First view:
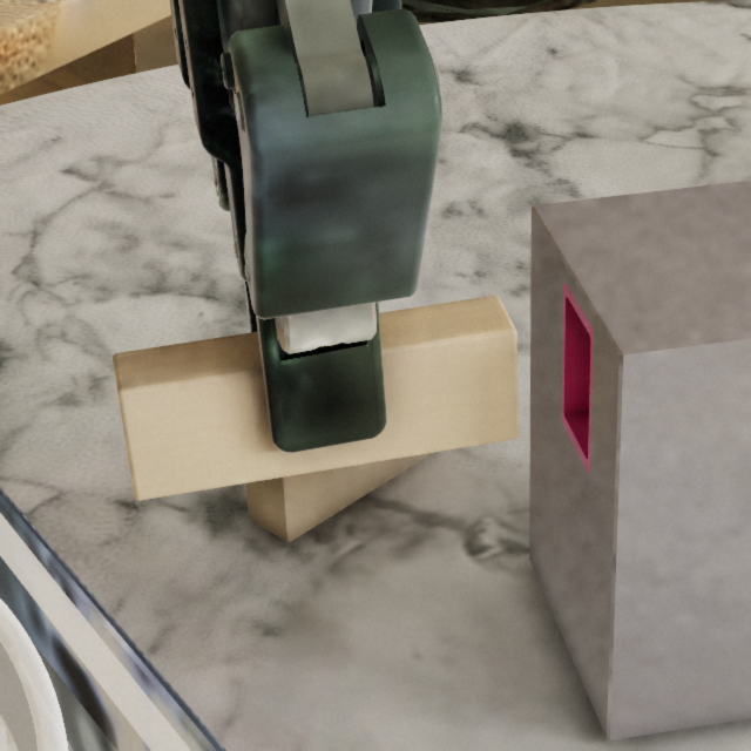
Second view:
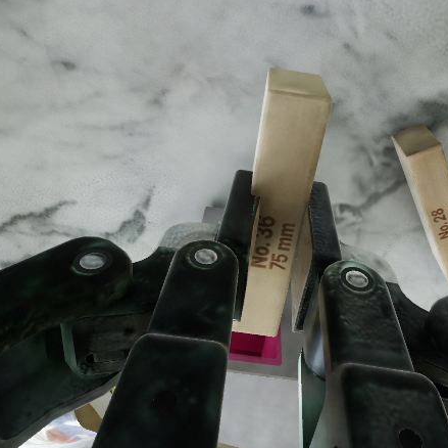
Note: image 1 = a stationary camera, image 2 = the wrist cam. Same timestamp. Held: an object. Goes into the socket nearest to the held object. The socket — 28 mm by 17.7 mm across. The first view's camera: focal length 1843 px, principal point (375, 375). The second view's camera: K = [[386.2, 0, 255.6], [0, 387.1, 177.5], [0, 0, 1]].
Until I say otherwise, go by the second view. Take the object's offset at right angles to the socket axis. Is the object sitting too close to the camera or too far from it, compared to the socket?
Too close
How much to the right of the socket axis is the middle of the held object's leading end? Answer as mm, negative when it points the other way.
-0.4
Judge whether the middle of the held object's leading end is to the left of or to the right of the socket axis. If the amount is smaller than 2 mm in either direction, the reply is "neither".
neither
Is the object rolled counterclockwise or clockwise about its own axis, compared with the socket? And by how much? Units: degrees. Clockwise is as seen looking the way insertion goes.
clockwise, 0.8°
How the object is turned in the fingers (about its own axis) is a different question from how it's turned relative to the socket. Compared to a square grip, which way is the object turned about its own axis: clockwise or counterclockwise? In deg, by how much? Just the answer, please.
counterclockwise, 1.2°
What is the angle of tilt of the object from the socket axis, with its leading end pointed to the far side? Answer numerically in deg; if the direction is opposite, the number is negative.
-1.5
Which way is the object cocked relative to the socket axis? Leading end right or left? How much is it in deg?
right, 0.9°
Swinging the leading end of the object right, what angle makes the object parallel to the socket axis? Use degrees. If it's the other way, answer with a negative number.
-0.9
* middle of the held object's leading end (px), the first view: (509, 366)
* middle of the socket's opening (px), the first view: (576, 377)
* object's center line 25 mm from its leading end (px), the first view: (383, 386)
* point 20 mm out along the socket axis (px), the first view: (477, 390)
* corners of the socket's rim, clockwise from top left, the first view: (565, 294), (590, 337), (587, 461), (563, 414)
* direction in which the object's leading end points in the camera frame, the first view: [0.98, -0.15, 0.13]
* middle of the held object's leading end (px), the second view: (254, 304)
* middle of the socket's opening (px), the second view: (252, 321)
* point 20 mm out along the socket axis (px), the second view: (261, 280)
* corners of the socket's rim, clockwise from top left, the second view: (231, 289), (275, 296), (277, 359), (224, 352)
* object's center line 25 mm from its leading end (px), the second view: (266, 244)
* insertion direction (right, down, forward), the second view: [-0.15, 0.87, 0.48]
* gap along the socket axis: 13.8 mm
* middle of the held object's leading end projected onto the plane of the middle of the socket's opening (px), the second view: (248, 333)
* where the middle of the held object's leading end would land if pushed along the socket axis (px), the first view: (578, 357)
